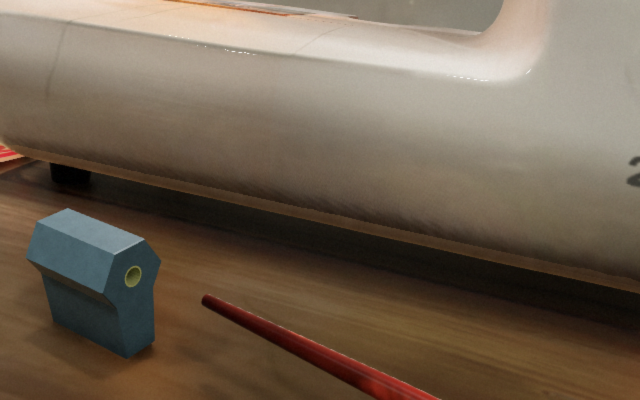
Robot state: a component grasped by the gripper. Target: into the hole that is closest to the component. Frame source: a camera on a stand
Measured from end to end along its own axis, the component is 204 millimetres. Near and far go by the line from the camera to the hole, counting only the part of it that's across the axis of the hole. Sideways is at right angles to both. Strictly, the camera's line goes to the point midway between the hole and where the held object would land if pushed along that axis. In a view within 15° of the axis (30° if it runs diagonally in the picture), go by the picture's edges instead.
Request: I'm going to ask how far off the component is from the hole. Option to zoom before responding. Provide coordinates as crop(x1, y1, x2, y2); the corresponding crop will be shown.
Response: crop(120, 190, 310, 380)
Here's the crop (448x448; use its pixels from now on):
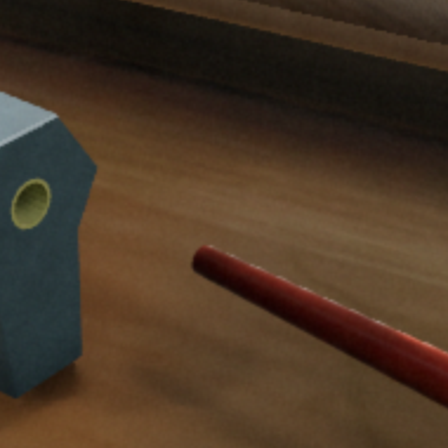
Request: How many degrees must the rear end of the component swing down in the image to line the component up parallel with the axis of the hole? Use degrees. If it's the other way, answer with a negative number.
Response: -3
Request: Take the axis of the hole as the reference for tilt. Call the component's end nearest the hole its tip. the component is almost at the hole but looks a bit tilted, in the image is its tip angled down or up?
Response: its tip is angled up.
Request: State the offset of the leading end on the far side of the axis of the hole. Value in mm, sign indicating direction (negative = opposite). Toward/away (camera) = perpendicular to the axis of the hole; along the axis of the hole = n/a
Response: 6.6
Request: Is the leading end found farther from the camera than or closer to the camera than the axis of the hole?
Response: Farther
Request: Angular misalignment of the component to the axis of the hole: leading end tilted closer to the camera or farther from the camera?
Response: Farther
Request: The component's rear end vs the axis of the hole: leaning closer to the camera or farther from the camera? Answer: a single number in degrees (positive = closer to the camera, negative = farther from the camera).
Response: 3
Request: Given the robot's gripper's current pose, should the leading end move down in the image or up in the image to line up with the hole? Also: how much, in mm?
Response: Down, 2.0 mm
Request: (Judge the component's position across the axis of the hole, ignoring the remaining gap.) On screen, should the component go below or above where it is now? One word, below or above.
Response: below
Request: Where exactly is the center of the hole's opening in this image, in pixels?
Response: (31, 204)
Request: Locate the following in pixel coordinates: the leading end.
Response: (197, 256)
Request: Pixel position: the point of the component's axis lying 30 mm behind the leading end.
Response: (395, 356)
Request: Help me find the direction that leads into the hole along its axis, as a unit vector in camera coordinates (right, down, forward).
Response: [-0.82, -0.25, 0.51]
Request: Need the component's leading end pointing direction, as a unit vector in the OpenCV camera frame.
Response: [-0.78, -0.28, 0.56]
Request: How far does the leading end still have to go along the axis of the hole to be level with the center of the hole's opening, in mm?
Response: 20.3 mm
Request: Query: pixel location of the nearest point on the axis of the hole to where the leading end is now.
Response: (157, 259)
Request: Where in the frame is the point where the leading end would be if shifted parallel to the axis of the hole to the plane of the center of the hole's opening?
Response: (72, 203)
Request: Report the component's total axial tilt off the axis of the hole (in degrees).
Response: 4°
